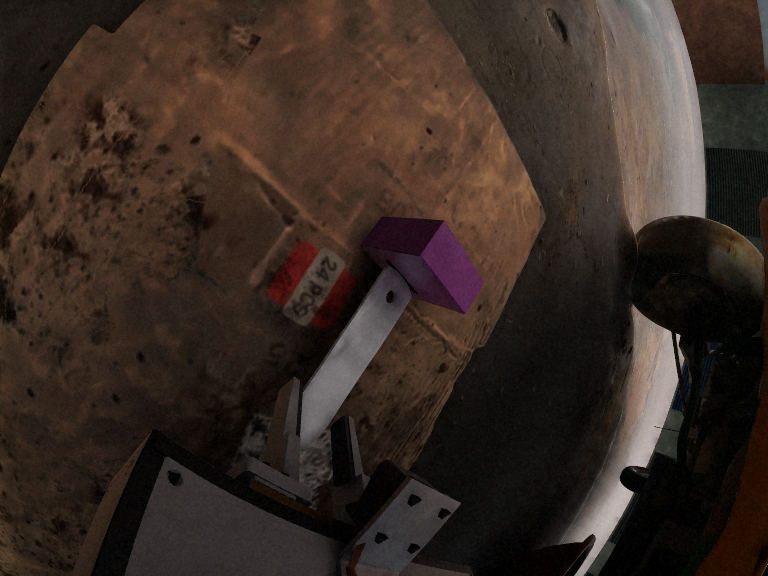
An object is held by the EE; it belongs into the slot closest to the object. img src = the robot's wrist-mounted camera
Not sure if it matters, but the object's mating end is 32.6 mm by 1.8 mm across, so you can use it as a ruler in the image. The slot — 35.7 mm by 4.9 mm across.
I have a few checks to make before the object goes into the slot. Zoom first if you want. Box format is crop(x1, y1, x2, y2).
crop(240, 170, 510, 440)
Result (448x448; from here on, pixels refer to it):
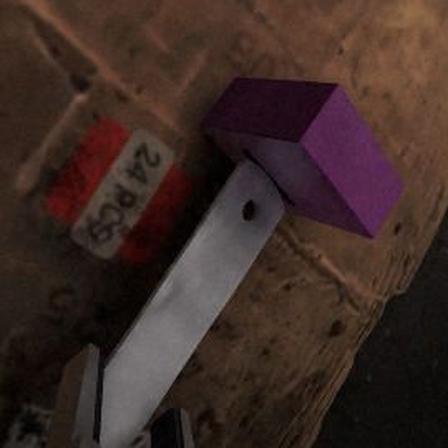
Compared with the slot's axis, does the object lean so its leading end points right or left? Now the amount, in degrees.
1 degree left
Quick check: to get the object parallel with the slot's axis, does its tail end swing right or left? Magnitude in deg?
1 degree left
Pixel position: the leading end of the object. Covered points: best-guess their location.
[269, 179]
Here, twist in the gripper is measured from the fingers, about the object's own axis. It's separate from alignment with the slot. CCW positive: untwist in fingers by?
+19°
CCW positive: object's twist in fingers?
-19°
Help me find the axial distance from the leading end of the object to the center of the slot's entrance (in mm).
1.0
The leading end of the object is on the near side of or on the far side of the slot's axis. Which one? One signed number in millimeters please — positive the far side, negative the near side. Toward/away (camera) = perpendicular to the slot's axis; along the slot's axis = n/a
-2.4
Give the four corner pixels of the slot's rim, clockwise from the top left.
[239, 148], [247, 150], [297, 206], [288, 204]
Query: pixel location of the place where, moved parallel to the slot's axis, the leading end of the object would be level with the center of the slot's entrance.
[271, 177]
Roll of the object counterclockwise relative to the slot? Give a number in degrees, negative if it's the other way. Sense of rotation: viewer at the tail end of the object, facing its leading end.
-5
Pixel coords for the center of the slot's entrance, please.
[269, 178]
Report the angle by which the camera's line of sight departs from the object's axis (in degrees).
67
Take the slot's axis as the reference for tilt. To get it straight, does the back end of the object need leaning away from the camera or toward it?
Away from the camera
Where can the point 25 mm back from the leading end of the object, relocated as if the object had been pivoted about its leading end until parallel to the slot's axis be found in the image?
[232, 233]
